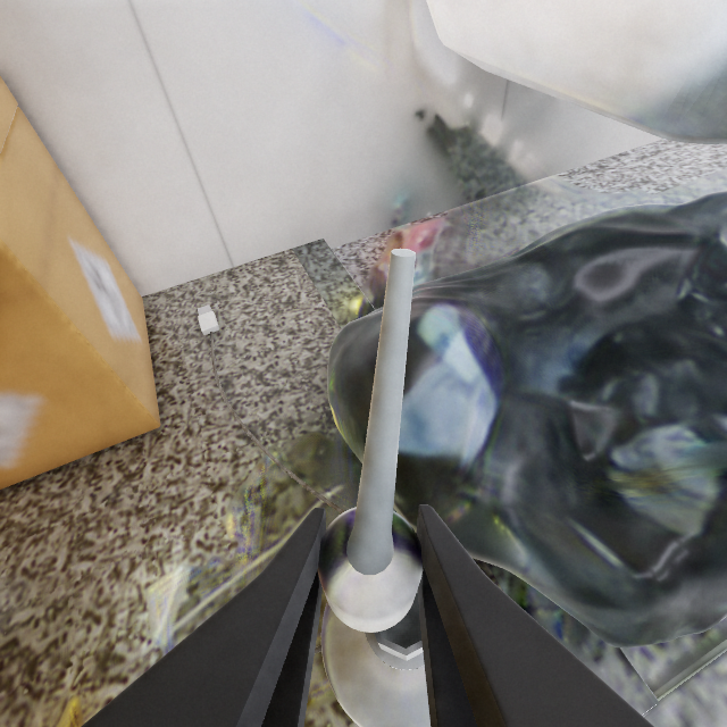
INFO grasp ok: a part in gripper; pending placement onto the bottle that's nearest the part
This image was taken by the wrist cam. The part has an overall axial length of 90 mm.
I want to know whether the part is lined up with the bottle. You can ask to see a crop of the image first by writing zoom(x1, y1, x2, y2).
zoom(210, 440, 450, 680)
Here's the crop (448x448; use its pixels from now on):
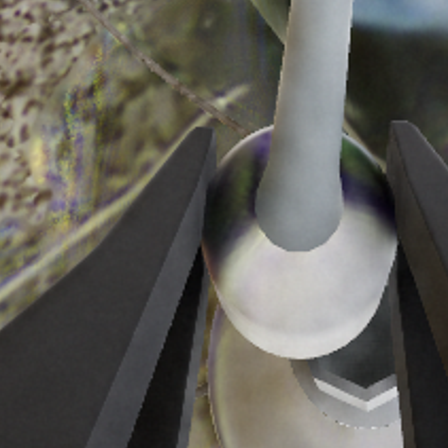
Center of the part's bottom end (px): [299, 256]
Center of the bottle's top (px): [361, 317]
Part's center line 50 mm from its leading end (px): [298, 117]
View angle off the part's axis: 14 degrees
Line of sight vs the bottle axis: 9 degrees
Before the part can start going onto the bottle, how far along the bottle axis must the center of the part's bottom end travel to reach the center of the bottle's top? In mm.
Can't tell exactly when looking along the axis: about 0 to 10 mm. A look from the side would help.
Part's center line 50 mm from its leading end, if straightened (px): [262, 124]
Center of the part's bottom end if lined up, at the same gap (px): [360, 309]
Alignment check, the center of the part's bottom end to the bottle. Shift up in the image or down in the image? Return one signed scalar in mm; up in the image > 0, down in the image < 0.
-6.8
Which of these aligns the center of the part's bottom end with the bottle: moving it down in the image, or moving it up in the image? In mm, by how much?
Down, 6.8 mm
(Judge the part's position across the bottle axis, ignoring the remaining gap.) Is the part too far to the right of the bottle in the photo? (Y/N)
N
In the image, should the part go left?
No
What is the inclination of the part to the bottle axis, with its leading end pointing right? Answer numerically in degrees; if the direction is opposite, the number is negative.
-4
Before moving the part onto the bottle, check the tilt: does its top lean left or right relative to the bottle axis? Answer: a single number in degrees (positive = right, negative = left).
+4
